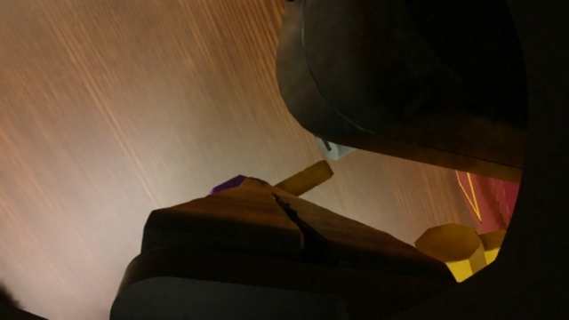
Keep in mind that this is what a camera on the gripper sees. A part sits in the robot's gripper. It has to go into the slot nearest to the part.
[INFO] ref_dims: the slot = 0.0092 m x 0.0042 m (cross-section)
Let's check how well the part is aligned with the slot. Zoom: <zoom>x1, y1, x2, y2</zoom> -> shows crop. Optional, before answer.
<zoom>260, 110, 370, 220</zoom>
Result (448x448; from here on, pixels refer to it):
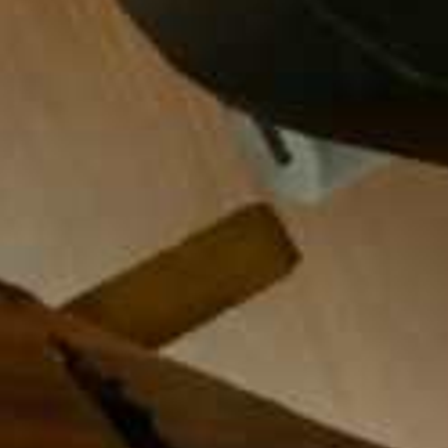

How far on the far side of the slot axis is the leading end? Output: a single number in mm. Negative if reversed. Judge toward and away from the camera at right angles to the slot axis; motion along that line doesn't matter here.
8

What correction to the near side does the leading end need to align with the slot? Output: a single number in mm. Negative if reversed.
8

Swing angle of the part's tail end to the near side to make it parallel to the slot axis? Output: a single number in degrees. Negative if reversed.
-12

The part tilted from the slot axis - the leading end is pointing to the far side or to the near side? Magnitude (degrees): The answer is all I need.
12° to the far side

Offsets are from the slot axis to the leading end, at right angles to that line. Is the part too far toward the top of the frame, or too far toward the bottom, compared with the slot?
Too far toward the bottom

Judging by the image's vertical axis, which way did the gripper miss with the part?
Down

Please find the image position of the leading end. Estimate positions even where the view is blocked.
(284, 231)

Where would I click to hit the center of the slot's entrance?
(263, 122)

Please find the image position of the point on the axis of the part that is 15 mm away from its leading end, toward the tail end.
(163, 298)

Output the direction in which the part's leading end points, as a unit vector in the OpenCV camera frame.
[0.80, -0.41, 0.44]

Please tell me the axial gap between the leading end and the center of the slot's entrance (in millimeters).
0

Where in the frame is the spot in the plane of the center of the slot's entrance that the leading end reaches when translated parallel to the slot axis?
(288, 228)

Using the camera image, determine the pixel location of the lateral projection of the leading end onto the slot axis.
(259, 124)
